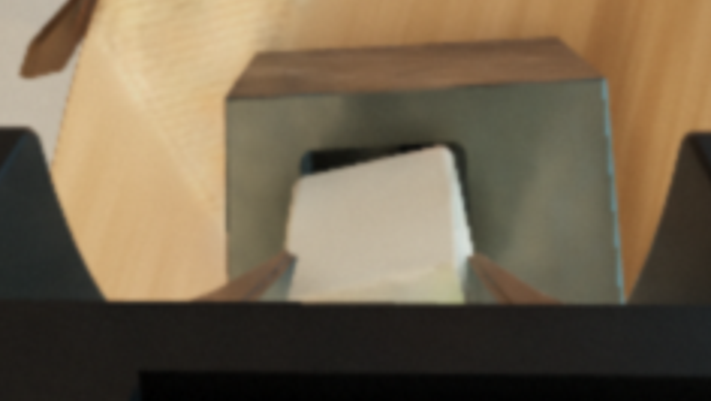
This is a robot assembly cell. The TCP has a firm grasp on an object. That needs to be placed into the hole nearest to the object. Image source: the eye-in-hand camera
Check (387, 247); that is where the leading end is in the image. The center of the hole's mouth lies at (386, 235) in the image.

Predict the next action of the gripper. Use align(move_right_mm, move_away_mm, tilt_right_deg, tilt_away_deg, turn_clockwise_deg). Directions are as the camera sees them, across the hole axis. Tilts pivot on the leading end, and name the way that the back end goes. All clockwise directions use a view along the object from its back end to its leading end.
align(-0.2, -0.8, 1, 4, 9)
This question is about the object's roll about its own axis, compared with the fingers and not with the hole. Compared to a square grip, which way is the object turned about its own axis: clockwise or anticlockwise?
anticlockwise
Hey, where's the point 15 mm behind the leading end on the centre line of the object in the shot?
(387, 275)
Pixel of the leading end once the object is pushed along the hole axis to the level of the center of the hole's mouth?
(387, 239)
